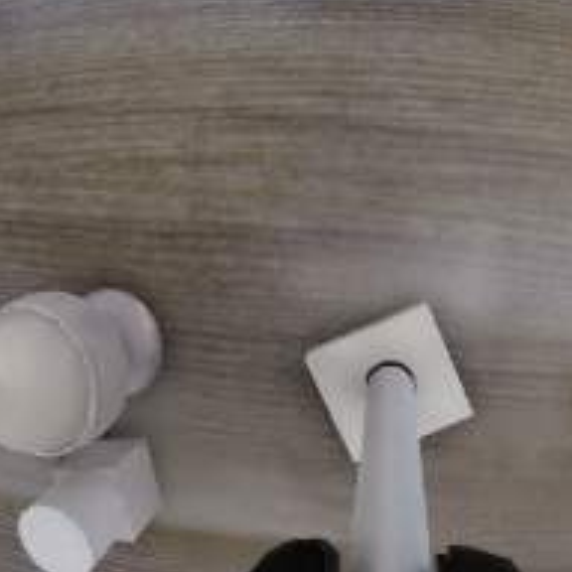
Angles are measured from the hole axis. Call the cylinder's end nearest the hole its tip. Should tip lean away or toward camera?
away
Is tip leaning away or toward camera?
toward
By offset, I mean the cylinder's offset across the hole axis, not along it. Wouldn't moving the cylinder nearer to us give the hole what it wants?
No
